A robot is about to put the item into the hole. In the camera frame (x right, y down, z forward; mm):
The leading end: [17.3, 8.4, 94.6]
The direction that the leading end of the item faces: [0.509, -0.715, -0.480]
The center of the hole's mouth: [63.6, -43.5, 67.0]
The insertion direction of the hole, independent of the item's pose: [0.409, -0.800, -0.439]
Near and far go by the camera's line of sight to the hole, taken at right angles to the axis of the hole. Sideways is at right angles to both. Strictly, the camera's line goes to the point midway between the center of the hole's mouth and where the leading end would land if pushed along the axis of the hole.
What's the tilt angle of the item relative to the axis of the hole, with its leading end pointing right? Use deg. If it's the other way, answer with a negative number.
8

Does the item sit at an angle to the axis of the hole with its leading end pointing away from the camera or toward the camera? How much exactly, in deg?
0°

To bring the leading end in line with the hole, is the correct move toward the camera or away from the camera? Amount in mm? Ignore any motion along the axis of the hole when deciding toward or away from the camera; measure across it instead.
away, 9.9 mm

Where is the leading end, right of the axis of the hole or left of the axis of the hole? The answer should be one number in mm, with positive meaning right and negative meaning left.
-15.4
